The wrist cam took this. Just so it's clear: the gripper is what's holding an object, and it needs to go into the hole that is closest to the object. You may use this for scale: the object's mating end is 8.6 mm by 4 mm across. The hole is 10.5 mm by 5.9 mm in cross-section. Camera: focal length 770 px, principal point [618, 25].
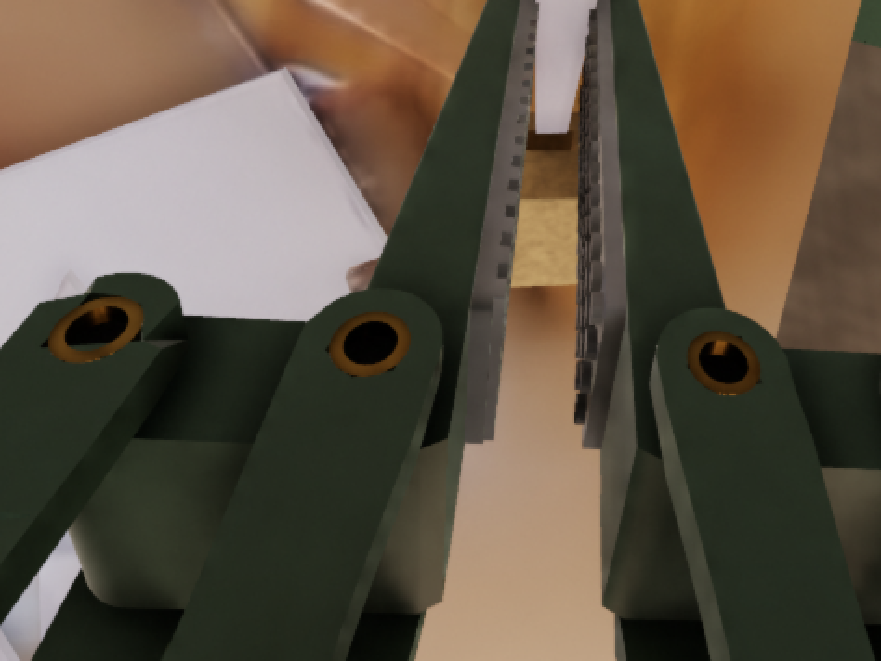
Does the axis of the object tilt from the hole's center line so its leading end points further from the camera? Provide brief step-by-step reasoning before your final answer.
Leading end at [551, 125]
30 mm back along its center line: [560, 30]
If it were straight, that would be at [564, 9]
The difference has a component of 18.8 px nearer to the camera
At about 3.4 px/mm, that's 18.8 / 3.4 = 5.5 mm
Its back end leans asin(5.5 / 30) = 11° that way, so its leading end points further from the camera
Answer: Yes

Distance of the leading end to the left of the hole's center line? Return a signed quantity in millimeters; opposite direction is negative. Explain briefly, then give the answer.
Leading end at [551, 125], hole at [550, 140]
Gap along the axis ≈ 4.7 mm
Pushed straight in, it lands at [549, 141]
Its miss has a component of 0.3 px to the left
Scale that way ≈ 4.8 px/mm
Offset = 0.3 / 4.8 = 0.1 mm
Answer: 0.1

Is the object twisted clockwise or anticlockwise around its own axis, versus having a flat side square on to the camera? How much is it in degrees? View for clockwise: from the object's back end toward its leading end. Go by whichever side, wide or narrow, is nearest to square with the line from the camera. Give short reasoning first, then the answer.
Across its leading end, its midline runs from [535, 125] to [567, 125]
Square to the camera, that would run from [535, 124] to [567, 127]
So it's rolled about 6° anticlockwise
Answer: Anticlockwise, 6°

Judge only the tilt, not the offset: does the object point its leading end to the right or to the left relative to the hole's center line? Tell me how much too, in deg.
0°
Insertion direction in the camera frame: [-0.13, 0.78, 0.61]
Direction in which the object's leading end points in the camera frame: [-0.12, 0.66, 0.74]
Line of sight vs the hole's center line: 44°
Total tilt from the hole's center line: 11°
